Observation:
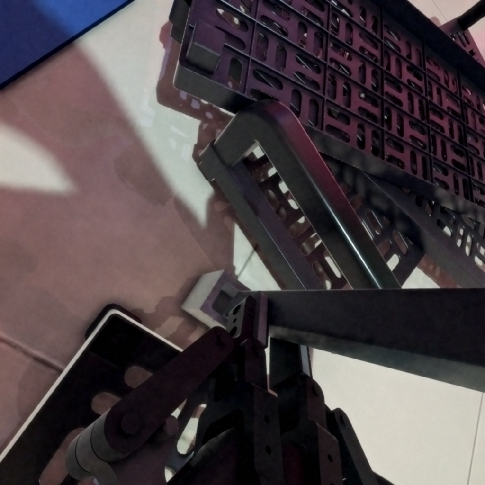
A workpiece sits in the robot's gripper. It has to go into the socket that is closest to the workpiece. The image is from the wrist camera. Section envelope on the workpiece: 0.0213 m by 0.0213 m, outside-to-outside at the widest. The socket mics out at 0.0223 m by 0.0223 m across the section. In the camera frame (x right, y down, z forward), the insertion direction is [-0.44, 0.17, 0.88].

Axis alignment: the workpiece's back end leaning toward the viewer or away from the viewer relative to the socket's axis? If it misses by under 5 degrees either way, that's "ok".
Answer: ok
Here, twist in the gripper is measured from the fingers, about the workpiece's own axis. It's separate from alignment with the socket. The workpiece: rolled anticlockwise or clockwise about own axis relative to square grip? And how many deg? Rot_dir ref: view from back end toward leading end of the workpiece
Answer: 0 degrees
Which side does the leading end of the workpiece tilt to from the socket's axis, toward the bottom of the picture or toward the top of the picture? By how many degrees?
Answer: up, 1 degree
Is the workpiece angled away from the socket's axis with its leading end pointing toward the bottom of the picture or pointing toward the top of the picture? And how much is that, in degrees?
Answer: up, 1 degree
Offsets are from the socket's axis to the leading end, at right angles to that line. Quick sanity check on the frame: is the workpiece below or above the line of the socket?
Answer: Below
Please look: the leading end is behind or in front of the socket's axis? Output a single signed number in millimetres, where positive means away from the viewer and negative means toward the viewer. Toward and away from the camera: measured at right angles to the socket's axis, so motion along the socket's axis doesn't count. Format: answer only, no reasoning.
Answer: +9
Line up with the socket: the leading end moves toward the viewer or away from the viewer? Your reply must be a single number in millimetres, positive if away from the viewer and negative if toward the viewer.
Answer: -9
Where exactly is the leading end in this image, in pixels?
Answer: (242, 310)
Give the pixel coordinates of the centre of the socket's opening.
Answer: (230, 302)
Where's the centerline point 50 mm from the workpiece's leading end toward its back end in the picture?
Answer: (280, 315)
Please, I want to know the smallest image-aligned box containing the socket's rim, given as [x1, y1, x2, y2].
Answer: [210, 280, 249, 324]
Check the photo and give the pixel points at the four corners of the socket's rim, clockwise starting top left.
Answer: (226, 280), (249, 297), (234, 324), (210, 307)
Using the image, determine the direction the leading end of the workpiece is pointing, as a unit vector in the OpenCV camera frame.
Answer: [-0.43, 0.15, 0.89]
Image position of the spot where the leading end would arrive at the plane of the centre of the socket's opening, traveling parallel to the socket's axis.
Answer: (241, 310)
